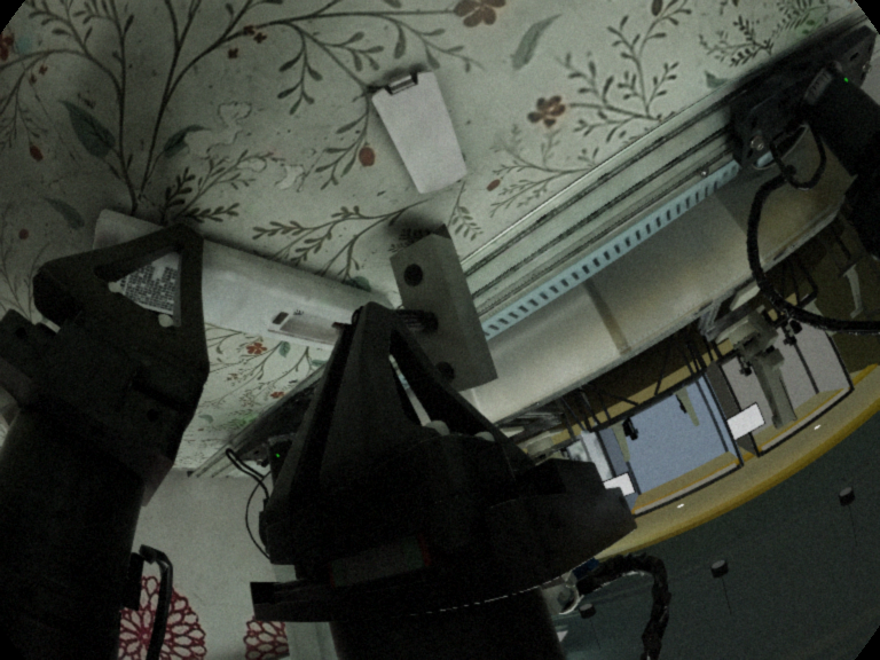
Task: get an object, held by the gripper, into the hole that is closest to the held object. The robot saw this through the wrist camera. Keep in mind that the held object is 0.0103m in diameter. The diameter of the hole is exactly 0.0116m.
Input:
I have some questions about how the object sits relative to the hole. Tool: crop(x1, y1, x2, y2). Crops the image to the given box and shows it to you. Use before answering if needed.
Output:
crop(350, 260, 470, 380)
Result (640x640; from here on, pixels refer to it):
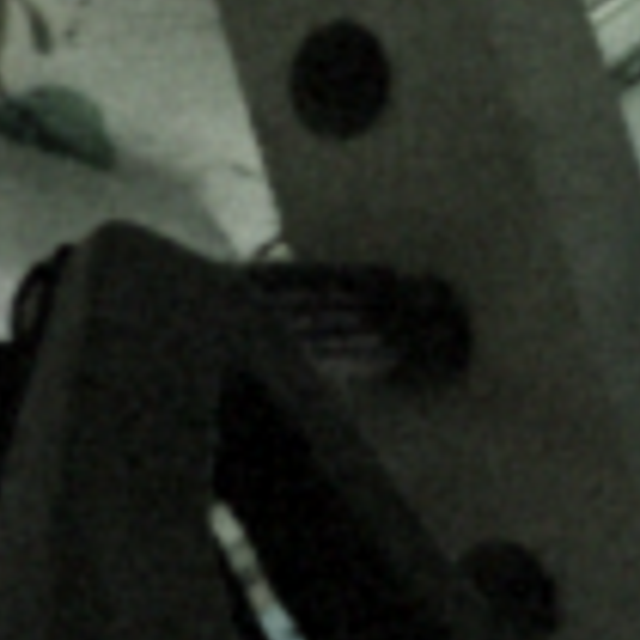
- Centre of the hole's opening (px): (417, 336)
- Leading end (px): (370, 317)
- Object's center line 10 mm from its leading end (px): (310, 319)
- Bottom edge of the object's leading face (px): (373, 374)
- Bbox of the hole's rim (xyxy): [365, 273, 471, 399]
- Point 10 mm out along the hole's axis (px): (354, 340)
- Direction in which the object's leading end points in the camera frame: [0.47, -0.04, 0.88]
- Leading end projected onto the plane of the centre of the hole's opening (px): (387, 316)
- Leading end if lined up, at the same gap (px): (401, 337)
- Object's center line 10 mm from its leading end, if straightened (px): (304, 320)

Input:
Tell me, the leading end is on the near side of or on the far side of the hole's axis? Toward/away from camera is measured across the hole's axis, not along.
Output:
Far side

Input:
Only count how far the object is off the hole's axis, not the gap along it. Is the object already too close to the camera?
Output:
No

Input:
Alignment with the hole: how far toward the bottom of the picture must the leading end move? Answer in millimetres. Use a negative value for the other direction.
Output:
1.9

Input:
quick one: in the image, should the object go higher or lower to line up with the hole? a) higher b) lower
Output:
b
